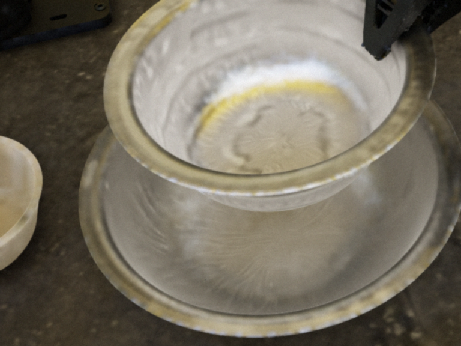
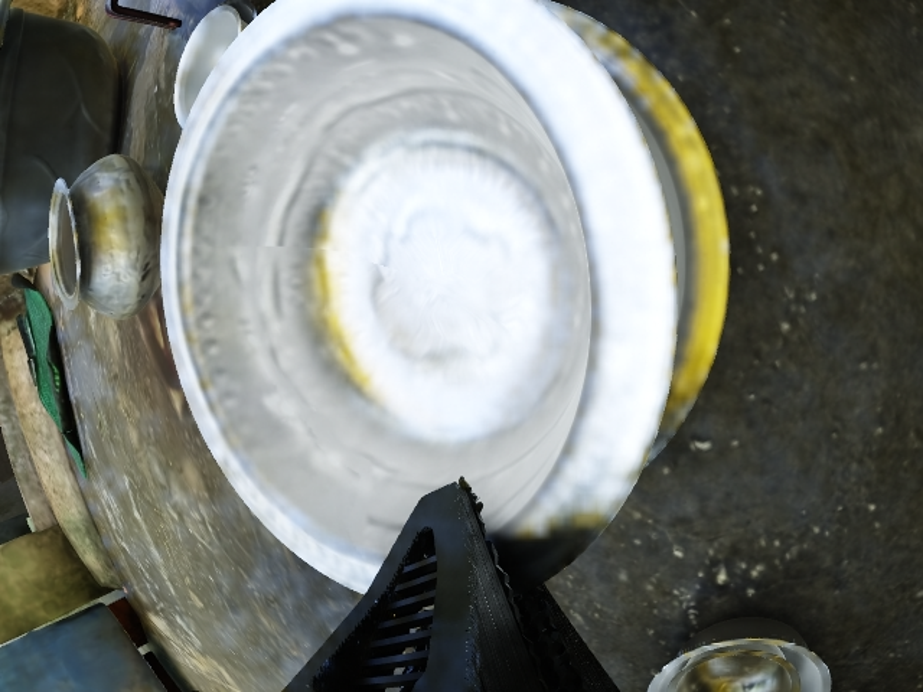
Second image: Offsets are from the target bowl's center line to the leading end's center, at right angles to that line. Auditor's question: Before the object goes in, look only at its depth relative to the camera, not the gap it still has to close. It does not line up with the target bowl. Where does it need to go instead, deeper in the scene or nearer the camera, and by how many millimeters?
Deeper in the scene, 12.9 mm
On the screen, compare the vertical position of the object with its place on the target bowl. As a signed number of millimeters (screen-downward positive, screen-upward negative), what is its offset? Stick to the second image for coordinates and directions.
+7.6 mm
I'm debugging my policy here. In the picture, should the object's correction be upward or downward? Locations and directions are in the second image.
Upward
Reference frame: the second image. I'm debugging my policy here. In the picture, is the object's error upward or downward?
Downward
